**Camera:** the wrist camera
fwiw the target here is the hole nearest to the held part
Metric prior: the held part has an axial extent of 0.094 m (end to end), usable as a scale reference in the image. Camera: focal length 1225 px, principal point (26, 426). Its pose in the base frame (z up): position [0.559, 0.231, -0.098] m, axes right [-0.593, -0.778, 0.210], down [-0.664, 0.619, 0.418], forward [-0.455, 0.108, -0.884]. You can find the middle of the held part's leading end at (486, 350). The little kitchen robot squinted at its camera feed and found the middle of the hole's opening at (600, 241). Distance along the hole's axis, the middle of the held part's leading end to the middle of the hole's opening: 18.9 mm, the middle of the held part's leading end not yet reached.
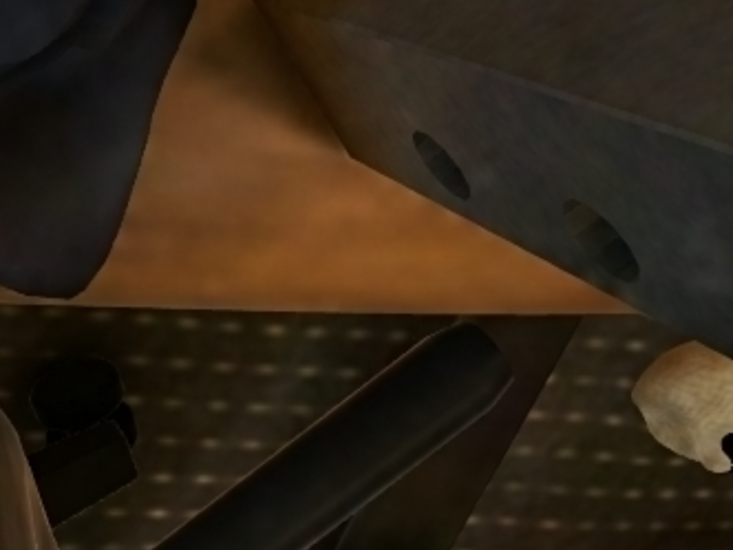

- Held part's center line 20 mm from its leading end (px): (347, 456)
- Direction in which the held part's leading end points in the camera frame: [0.79, -0.61, -0.04]
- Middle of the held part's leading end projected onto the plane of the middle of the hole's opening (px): (622, 246)
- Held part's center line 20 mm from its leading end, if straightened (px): (346, 457)
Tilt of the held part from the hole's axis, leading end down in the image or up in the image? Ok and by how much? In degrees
0°
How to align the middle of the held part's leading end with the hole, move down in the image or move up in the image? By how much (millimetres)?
2 mm up
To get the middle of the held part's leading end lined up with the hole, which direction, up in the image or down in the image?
Up
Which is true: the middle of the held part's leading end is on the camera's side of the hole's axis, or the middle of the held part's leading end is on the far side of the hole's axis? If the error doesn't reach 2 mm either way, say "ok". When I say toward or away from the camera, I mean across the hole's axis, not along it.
Camera's side
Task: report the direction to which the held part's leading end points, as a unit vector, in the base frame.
[-0.04, -1.00, -0.05]
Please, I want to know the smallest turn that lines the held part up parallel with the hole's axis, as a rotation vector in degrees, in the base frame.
[-3, 0, 2]
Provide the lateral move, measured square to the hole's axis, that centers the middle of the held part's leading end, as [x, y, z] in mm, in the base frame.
[-1.0, 0.0, -4.6]
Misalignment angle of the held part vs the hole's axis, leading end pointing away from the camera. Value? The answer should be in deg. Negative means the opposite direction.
4
